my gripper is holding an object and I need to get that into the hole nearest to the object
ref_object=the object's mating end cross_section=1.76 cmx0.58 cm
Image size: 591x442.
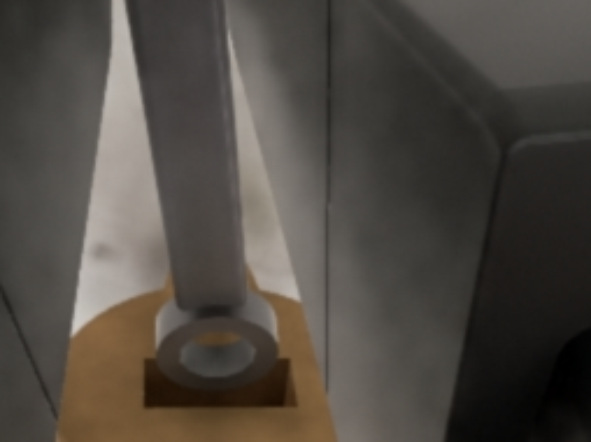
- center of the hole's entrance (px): (219, 382)
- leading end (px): (221, 374)
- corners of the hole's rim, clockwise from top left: (143, 358), (289, 358), (297, 407), (143, 408)
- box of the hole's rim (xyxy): [143, 358, 297, 408]
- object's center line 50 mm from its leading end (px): (183, 118)
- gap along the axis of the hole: 2 mm
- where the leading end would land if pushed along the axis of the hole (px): (220, 382)
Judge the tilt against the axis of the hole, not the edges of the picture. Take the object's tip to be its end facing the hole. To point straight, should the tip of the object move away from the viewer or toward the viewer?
toward
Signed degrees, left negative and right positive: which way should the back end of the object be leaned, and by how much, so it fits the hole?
+7°
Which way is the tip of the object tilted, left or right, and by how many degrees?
Right, 7 degrees
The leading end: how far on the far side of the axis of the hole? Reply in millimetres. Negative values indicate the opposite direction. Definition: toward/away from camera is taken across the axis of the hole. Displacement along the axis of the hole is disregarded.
0
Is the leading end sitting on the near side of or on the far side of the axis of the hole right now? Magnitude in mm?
0 mm
